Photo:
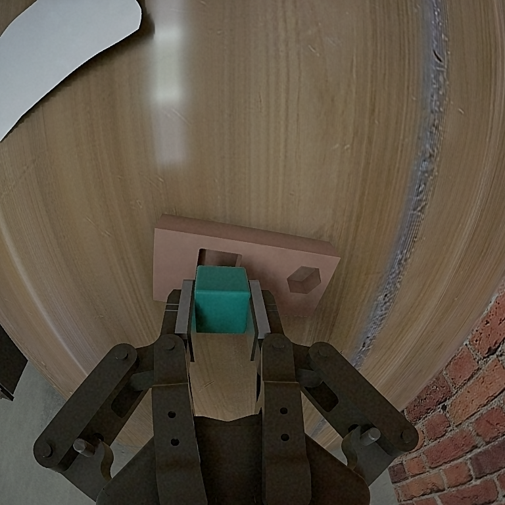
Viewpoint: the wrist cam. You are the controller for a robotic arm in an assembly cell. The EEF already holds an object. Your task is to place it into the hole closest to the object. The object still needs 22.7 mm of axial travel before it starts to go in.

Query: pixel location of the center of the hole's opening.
[217, 269]
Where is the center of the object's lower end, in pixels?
[220, 286]
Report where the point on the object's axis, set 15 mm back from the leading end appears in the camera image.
[220, 301]
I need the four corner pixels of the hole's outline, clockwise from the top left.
[199, 248], [242, 254], [234, 288], [194, 283]
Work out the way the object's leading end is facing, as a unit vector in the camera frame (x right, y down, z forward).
[-0.13, -0.43, 0.89]
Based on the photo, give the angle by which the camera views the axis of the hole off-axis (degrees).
36
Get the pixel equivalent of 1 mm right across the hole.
1.5
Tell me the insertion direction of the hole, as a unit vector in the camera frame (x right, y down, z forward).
[-0.10, -0.53, 0.84]
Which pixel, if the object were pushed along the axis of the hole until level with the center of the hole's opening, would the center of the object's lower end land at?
[220, 263]
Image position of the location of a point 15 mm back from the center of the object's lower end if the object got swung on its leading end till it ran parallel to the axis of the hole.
[220, 304]
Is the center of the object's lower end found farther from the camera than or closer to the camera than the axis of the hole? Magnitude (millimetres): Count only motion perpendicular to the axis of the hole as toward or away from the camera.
4.6 mm closer
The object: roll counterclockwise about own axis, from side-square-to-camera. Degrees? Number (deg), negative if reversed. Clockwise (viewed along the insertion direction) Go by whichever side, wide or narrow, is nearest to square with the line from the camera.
-5
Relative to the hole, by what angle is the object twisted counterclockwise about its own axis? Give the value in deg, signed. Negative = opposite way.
6
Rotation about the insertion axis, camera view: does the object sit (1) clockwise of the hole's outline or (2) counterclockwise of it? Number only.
2
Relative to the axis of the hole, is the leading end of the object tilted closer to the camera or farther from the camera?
farther
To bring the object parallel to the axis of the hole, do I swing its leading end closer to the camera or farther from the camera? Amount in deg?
7 degrees closer
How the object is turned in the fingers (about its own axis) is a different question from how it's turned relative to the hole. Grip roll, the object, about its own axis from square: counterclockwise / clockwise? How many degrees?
2 degrees clockwise
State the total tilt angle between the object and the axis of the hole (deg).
7
